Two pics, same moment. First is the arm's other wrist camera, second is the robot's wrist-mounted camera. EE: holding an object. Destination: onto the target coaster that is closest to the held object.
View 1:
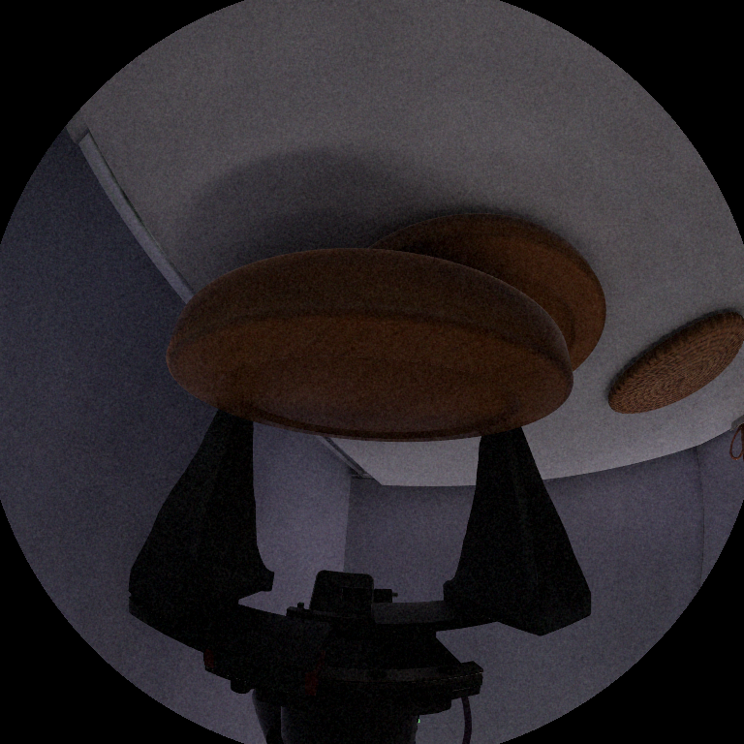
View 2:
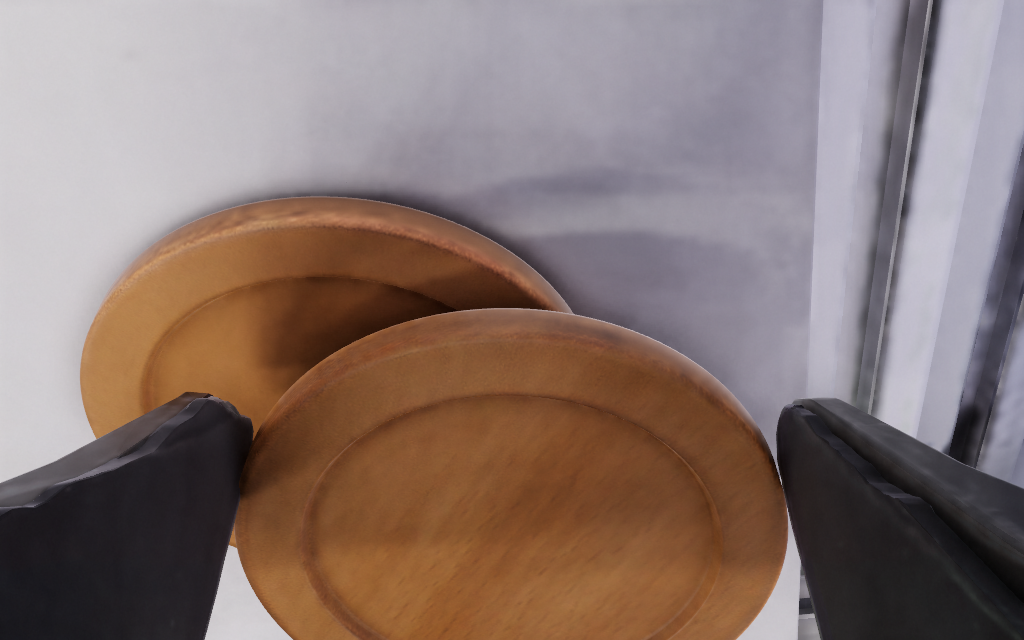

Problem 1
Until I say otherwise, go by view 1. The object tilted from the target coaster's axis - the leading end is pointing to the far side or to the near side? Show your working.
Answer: Leading end at [369, 388]
10 mm back along its center line: [367, 428]
If it were straight, that would be at [366, 426]
The difference has a component of 1.9 px to the far side
At about 1.53 px/mm, that's 1.9 / 1.53 = 1.2 mm
Its rear end leans asin(1.2 / 10) = 7° that way, so its leading end points to the near side
Final answer: Near side

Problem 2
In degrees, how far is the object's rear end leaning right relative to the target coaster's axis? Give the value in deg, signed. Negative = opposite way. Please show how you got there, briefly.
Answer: Leading end at [369, 388]
10 mm back along its center line: [367, 428]
If it were straight, that would be at [366, 426]
The difference has a component of 0.4 px left
At about 4.17 px/mm, that's 0.4 / 4.17 = 0.1 mm
Its rear end leans asin(0.1 / 10) = 1° that way, so its leading end points right
Final answer: -1

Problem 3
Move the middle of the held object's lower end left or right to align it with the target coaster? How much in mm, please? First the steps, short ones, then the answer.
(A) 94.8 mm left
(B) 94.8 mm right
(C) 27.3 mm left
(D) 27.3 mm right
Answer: Leading end at [369, 388], target coaster at [467, 358]
Gap along the axis ≈ 15.8 mm
Pushed straight on, it lands at [374, 336]
Its miss has a component of 93.3 px left
Scale that way ≈ 3.42 px/mm
Offset = 93.3 / 3.42 = 27.3 mm
Final answer: D

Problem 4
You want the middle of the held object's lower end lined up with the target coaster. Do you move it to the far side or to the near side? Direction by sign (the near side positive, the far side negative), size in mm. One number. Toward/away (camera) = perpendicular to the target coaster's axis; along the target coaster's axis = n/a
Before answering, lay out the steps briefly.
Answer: View 1: leading end at [369, 388], target coaster at [467, 358]
View 2: leading end at [511, 523], target coaster at [345, 428]
Let g be the gap along the axis, d the offset away from view 1's camera, and s the offset to the right in view 1
s ≈ -27.2 mm
In view 1 it looks 4.2 mm out along the axis: 0.86 g + 0.51 d + 0.1 s = 4.2
In view 2 it looks 12.3 mm out along the axis: 0.76 g - 0.59 d + 0.28 s = 12.3
Solving: g = 15.9 mm, d = -13.3 mm
Final answer: -13.3
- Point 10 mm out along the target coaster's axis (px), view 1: [471, 387]
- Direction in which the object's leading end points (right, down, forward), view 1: [0.06, -0.93, 0.37]
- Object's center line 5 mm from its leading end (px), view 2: [511, 546]
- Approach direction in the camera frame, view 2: [-0.01, -0.67, 0.74]
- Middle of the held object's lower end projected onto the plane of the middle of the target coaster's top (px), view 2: [510, 452]

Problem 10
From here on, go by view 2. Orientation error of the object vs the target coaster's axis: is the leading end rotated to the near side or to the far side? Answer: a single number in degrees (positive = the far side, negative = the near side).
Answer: +7

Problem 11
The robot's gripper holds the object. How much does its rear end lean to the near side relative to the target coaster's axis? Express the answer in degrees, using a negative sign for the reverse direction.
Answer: +7
